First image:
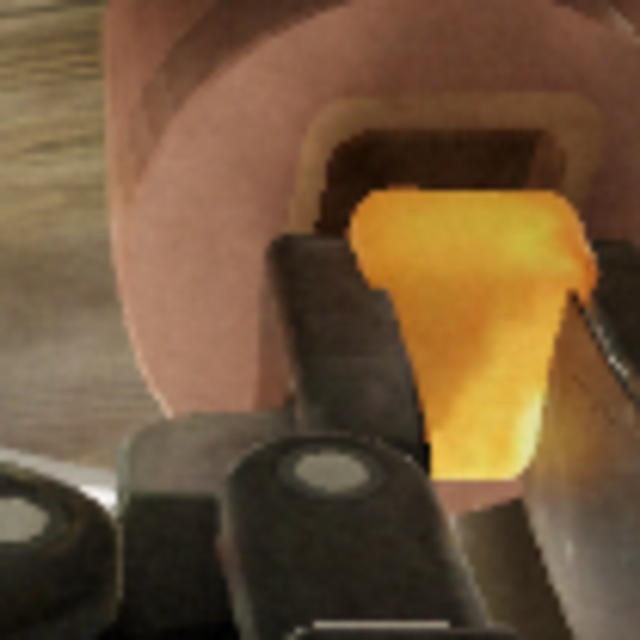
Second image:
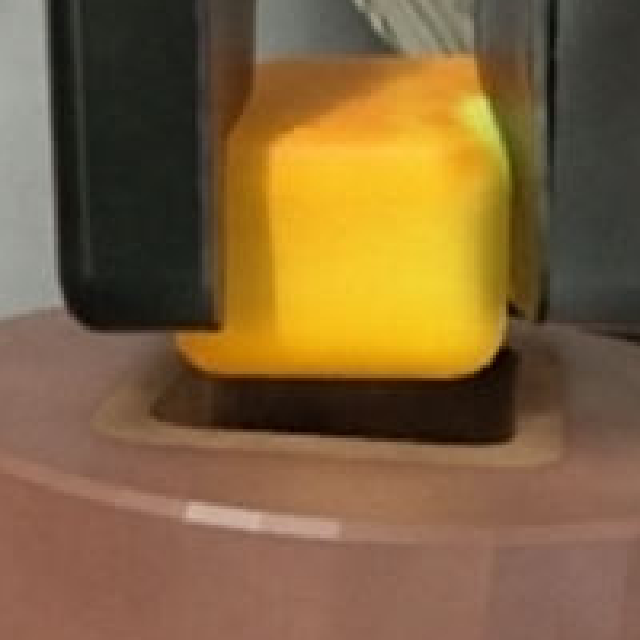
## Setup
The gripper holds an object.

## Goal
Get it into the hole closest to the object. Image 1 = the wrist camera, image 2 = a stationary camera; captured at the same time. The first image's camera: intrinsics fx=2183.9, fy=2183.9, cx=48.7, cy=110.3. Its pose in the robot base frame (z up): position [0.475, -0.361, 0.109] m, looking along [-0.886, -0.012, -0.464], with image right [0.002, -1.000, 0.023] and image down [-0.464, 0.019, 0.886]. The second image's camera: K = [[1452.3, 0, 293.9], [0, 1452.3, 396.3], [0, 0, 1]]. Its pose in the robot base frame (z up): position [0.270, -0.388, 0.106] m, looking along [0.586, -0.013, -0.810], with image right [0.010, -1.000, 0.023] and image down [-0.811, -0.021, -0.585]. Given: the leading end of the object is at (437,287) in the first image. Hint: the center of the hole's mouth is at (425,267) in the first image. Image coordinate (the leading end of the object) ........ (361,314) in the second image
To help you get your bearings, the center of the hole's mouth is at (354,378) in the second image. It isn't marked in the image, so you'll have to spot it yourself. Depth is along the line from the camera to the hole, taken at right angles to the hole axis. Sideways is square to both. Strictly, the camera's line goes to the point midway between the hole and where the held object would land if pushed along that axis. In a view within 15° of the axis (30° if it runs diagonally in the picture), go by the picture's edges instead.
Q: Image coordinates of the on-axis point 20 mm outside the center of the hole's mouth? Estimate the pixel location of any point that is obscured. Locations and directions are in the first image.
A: (487,398)

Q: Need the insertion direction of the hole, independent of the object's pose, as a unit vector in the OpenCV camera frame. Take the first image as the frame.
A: [-0.06, -0.39, 0.92]

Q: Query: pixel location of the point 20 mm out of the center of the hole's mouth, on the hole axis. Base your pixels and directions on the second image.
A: (383,2)

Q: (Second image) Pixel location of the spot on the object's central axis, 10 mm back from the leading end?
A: (361,133)

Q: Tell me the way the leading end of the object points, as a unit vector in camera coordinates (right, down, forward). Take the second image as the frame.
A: [0.02, 0.90, 0.43]

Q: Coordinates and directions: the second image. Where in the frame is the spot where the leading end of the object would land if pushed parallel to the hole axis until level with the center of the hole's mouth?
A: (356,378)

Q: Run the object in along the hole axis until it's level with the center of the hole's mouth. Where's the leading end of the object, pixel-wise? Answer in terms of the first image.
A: (426,265)

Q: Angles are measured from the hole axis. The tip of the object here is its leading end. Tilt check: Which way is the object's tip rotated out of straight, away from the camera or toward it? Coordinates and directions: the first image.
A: The tip is rotated 8° toward the camera.

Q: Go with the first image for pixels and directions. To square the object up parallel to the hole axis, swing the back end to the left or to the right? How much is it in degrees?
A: Right, 9°

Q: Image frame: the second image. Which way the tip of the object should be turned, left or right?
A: It should be turned to the left.
